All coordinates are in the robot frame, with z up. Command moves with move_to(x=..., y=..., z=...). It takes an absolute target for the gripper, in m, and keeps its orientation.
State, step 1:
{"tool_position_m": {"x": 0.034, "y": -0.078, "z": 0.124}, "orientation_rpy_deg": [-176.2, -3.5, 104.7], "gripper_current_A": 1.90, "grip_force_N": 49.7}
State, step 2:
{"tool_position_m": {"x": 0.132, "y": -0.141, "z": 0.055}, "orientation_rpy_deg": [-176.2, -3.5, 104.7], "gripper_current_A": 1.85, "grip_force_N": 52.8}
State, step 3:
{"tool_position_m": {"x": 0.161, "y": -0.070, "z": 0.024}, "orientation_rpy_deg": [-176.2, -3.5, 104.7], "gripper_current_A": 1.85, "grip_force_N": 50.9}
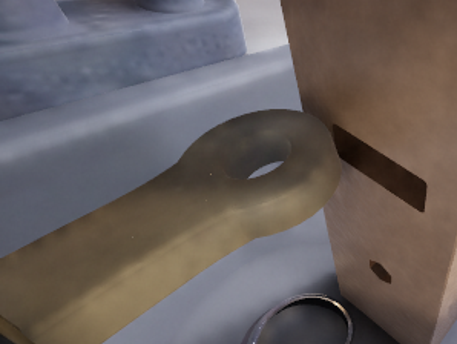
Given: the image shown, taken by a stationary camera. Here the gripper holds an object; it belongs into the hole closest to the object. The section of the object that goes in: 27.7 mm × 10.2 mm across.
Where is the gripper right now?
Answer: {"x": 0.161, "y": -0.070, "z": 0.024}
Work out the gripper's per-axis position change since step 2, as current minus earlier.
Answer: {"x": 0.029, "y": 0.071, "z": -0.031}
